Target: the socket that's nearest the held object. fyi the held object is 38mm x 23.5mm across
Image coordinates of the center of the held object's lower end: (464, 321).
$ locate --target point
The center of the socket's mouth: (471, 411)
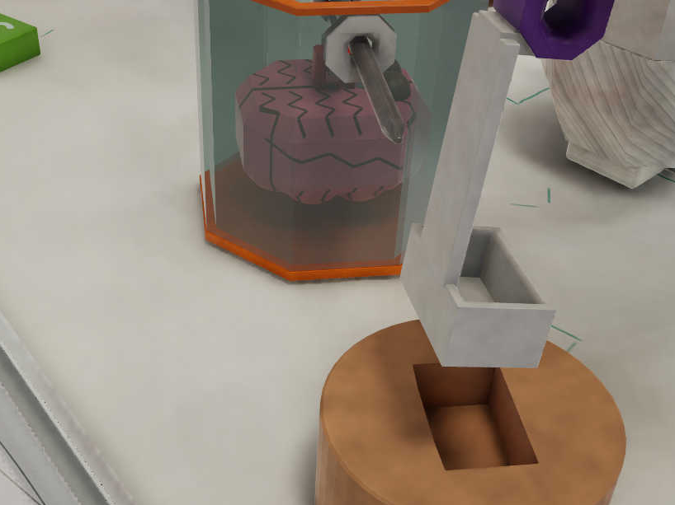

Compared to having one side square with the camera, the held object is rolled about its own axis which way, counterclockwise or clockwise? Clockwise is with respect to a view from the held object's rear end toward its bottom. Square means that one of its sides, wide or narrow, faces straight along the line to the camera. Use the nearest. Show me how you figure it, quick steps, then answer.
Across its bottom, its midline runs from (418, 319) to (509, 322)
Square to the camera, that would run from (417, 308) to (512, 333)
So it's rolled about 25° counterclockwise
Final answer: counterclockwise
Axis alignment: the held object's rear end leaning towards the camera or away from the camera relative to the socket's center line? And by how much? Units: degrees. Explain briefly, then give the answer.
Bottom at (464, 321)
50 mm back along its center line: (518, 125)
If it were straight, that would be at (496, 135)
The difference has a component of 16.7 px away from the camera
At about 2.28 px/mm, that's 16.7 / 2.28 = 7.3 mm
Its rear end leans asin(7.3 / 50) = 8° that way, so its bottom points towards the camera
Final answer: away, 8 degrees
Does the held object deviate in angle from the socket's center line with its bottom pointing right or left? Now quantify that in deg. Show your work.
Bottom at (464, 321)
50 mm back along its center line: (518, 125)
If it were straight, that would be at (496, 135)
The difference has a component of 19.4 px right
At about 4.84 px/mm, that's 19.4 / 4.84 = 4.0 mm
Its rear end leans asin(4.0 / 50) = 5° that way, so its bottom points left
Final answer: left, 5 degrees
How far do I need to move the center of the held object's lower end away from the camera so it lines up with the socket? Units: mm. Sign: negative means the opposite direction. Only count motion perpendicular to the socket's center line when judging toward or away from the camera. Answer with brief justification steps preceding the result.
Bottom at (464, 321), socket at (471, 411)
Gap along the axis ≈ 32.4 mm
Pushed straight in, it lands at (448, 416)
Its miss has a component of 9.7 px towards the camera
Scale that way ≈ 2.67 px/mm
Offset = 9.7 / 2.67 = 3.6 mm
Final answer: 3.6
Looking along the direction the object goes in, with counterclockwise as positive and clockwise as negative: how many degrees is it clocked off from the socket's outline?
2°
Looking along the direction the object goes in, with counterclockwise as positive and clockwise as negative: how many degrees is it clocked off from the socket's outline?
2°
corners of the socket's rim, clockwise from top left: (410, 364), (496, 359), (539, 463), (443, 470)
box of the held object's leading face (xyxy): [399, 278, 537, 368]
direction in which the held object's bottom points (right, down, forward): [-0.14, 0.84, 0.53]
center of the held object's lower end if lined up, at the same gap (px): (489, 316)
